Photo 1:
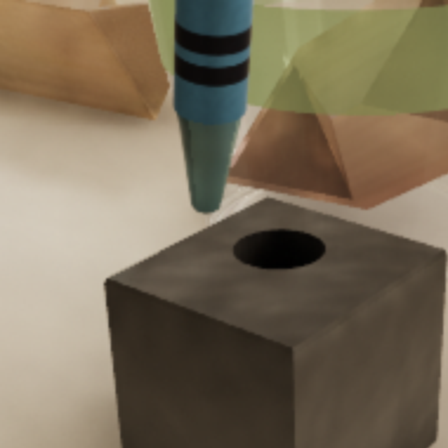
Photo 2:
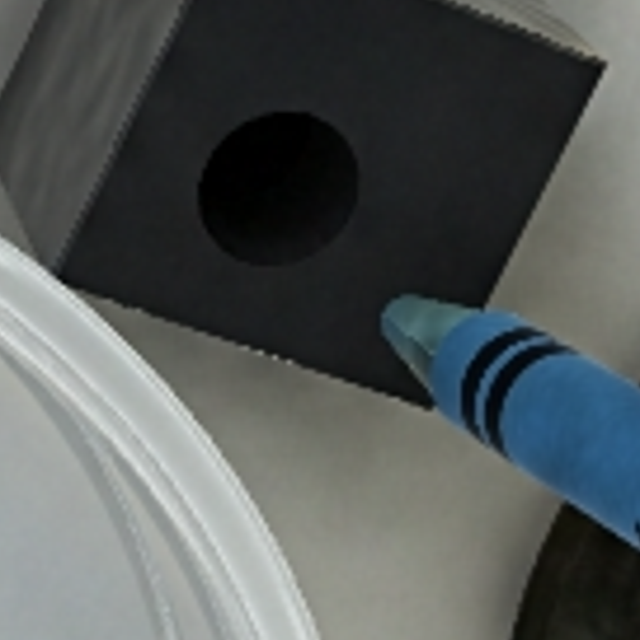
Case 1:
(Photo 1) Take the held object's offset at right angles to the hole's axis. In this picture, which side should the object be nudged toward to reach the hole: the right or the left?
It should be nudged toward the right.
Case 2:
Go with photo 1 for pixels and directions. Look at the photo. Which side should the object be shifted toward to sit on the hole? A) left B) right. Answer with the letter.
B
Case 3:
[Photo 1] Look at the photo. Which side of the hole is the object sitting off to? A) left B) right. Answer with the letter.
A
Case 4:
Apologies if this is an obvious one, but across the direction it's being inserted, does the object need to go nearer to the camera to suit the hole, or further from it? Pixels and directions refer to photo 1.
further
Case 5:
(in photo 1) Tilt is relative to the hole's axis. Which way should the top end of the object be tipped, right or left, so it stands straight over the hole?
It should be tipped left.
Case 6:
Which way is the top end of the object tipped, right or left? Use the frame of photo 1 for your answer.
It's tipped right.
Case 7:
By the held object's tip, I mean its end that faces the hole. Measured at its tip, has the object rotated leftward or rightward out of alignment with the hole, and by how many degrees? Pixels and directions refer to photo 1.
Leftward, 5°
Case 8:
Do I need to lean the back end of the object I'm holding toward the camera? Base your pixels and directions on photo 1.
No.
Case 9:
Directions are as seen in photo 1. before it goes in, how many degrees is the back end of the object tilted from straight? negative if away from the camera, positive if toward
+10°
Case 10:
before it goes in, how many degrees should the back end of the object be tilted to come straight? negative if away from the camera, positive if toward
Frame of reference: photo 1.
-10°
